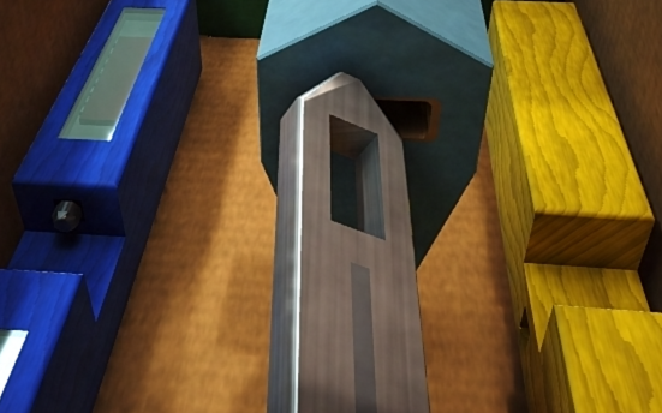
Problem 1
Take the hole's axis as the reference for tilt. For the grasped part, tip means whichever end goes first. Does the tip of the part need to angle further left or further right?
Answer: Further right
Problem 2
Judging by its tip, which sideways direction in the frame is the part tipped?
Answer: Left
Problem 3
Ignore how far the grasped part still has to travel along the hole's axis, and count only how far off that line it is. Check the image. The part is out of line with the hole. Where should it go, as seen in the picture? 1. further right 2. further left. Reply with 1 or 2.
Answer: 1
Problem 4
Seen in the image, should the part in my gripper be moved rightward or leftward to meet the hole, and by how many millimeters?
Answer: Rightward, 5.3 mm
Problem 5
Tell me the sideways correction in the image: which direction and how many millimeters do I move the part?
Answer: Right, 5.3 mm
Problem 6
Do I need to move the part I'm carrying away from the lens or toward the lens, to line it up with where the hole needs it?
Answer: I need to move it away from the lens.
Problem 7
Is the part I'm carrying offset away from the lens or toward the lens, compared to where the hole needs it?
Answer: It's offset toward the lens.
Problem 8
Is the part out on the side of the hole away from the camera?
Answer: No
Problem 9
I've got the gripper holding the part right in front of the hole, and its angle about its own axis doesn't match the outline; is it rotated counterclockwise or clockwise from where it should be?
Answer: It's rotated 29° clockwise from where it should be.
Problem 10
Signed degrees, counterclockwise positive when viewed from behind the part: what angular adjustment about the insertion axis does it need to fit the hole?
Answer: +29
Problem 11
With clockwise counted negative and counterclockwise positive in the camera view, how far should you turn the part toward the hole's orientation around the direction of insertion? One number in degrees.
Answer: +29°
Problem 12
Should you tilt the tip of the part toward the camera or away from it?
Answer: away
